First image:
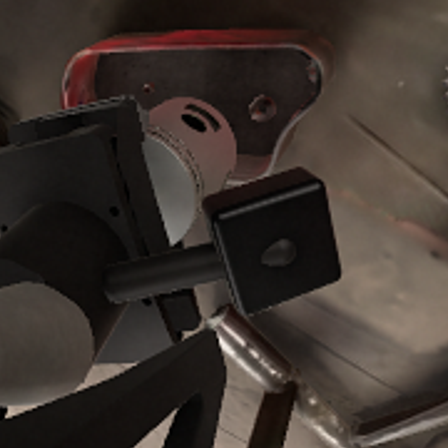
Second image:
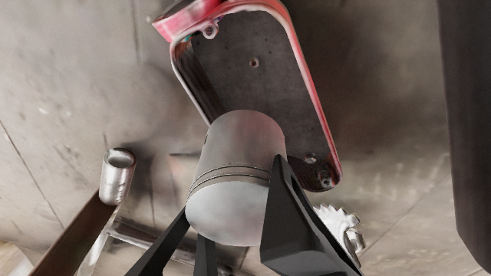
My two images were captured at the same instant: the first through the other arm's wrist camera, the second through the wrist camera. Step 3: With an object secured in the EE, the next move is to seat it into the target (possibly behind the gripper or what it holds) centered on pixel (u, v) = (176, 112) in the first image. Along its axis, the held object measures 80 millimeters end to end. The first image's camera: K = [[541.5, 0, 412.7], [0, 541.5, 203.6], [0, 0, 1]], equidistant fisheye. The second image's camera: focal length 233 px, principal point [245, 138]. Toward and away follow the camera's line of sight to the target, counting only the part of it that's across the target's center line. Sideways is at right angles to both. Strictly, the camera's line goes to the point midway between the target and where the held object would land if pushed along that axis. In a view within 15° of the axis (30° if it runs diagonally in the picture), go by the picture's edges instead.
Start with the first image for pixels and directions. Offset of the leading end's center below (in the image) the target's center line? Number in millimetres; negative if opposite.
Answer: 21.9
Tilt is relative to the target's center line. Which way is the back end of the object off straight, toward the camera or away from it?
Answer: Toward the camera, by 3°.
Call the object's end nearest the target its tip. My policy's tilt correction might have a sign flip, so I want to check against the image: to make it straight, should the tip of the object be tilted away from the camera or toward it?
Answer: The tip should be tilted toward the camera.
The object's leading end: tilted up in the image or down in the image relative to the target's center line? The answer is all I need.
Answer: Down
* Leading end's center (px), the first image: [187, 148]
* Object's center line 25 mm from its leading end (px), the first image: [172, 162]
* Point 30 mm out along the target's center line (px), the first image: [156, 128]
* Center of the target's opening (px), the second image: [266, 127]
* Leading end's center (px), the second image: [245, 143]
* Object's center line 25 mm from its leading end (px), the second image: [243, 163]
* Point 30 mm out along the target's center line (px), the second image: [265, 151]
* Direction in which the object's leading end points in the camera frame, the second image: [0.04, -0.61, 0.79]
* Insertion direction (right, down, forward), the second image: [0.10, -0.61, 0.78]
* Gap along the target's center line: 3.2 mm
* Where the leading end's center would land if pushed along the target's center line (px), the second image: [245, 140]
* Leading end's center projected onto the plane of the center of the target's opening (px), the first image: [189, 146]
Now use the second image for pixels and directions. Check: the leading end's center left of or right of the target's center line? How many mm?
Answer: 16.5 mm left
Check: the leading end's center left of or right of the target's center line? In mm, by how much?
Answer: 16.5 mm left
